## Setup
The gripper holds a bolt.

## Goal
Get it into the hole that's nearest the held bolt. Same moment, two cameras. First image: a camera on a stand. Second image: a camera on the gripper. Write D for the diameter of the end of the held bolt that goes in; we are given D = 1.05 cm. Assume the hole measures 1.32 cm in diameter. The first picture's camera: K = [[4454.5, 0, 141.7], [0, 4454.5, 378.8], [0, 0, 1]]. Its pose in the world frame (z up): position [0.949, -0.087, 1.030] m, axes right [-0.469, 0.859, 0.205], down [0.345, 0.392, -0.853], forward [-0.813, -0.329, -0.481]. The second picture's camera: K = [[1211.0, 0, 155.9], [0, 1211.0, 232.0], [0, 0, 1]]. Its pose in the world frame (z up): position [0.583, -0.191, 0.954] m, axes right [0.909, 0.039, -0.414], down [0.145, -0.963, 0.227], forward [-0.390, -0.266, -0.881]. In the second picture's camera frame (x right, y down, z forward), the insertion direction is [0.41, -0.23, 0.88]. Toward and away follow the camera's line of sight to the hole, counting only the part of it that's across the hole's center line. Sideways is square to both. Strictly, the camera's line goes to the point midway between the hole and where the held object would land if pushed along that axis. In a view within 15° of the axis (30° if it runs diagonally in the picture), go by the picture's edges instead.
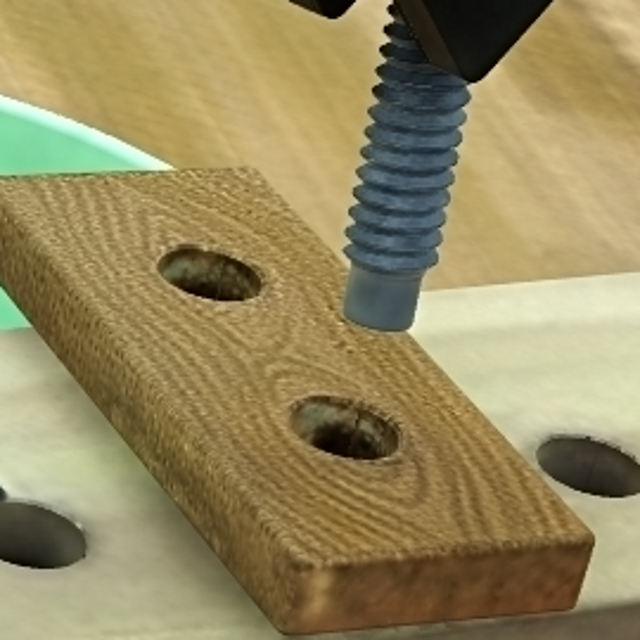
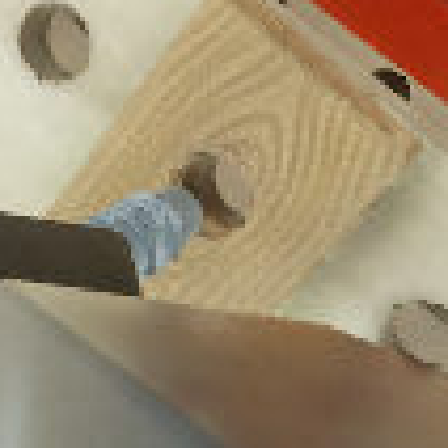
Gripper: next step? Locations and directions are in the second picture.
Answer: Tilt the bolt's rear end 10 deg towards the camera, pivoting on its leading end. Shift the bolt 1.7 mm away from the camera. Then push it straight in.
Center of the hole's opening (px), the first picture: [344, 427]
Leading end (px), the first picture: [376, 321]
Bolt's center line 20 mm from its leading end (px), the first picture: [408, 156]
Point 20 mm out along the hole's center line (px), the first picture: [384, 280]
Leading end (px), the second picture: [180, 212]
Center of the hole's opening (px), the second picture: [210, 195]
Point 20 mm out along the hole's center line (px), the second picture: [158, 223]
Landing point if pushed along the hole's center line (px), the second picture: [219, 191]
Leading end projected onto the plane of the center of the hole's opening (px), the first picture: [346, 434]
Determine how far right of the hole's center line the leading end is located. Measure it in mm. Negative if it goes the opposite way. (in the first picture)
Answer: 0.4
